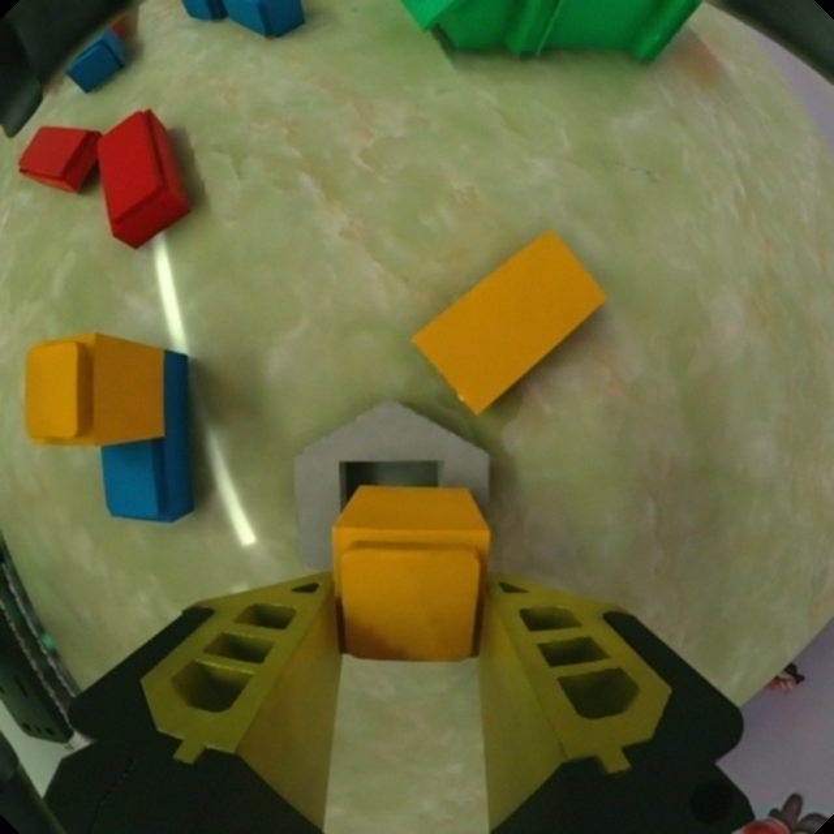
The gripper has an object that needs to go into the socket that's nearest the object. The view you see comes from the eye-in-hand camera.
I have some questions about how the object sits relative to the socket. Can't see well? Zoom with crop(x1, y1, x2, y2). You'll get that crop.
crop(260, 400, 510, 650)
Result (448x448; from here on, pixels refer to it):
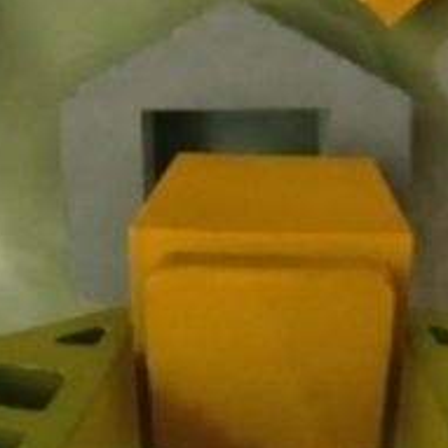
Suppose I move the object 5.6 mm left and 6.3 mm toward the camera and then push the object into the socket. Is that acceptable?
No. Tilt the object's tail end 3° right, pivoting on its leading end. Then make that move, and guide it straight in.
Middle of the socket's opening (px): [236, 200]
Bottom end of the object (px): [273, 247]
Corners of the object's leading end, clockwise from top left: [178, 152], [372, 157], [362, 331], [179, 326]
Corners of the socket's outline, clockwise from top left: [140, 109], [330, 107], [329, 283], [148, 285]
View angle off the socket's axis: 15°
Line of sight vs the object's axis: 20°
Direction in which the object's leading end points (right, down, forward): [0.00, -0.05, 1.00]
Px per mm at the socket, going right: 5.7
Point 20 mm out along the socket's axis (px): [236, 235]
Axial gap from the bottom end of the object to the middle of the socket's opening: 8.3 mm
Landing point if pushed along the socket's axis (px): [271, 232]
